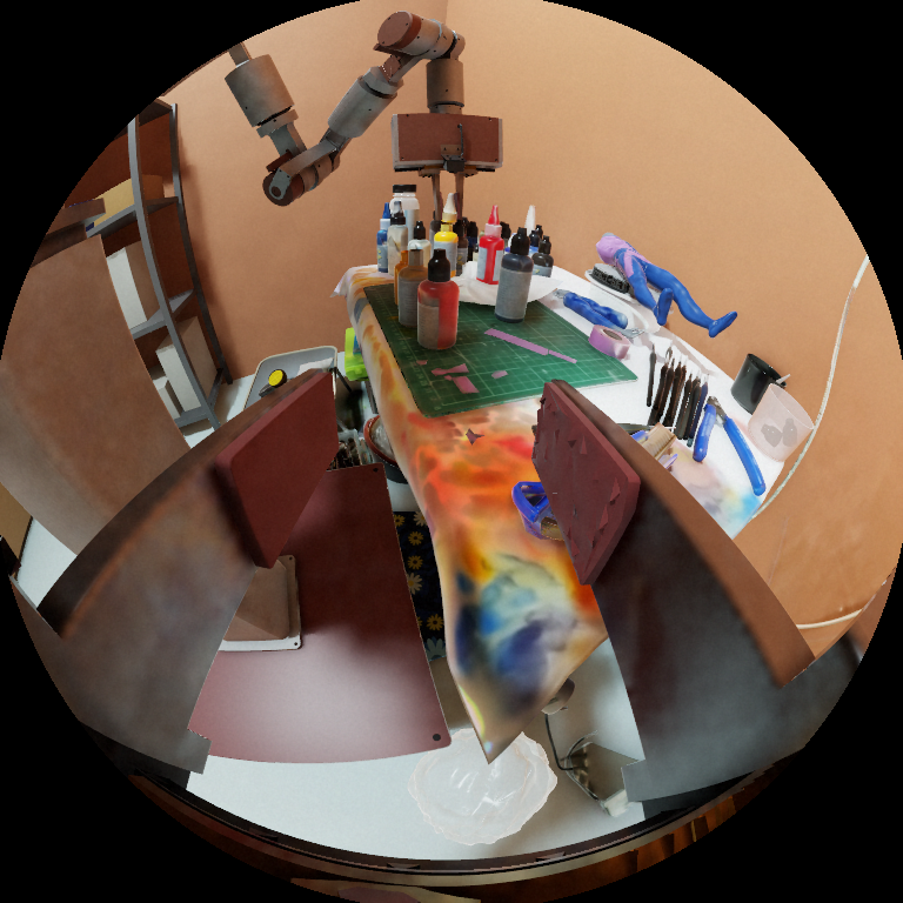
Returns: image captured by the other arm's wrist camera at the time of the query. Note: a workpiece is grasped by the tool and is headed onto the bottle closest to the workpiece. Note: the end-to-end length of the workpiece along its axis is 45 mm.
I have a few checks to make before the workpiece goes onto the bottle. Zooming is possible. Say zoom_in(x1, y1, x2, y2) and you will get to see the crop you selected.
zoom_in(380, 140, 500, 260)
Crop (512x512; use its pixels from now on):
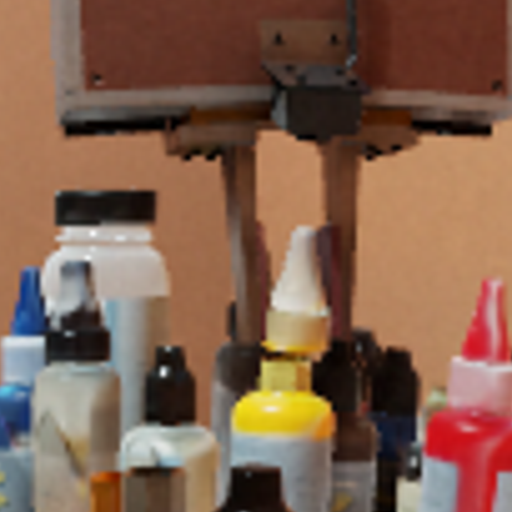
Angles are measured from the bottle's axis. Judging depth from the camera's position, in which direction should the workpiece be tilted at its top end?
Away from the camera's position
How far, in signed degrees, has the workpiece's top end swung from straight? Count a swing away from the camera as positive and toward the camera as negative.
-9°
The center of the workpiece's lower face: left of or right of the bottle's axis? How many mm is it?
2.4 mm right
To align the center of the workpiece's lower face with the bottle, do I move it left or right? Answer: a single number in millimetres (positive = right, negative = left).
-2.4
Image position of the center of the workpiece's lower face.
[294, 346]
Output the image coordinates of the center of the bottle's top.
[286, 360]
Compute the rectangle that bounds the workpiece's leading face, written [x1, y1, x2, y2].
[261, 338, 326, 354]
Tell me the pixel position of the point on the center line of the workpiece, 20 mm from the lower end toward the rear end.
[299, 294]
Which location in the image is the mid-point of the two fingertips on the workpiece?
[294, 338]
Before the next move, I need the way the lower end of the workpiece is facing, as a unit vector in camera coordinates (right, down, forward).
[-0.09, 0.55, 0.83]
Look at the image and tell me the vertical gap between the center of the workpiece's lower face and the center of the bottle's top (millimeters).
4.7
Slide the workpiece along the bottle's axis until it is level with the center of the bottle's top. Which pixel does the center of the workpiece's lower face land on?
[293, 358]
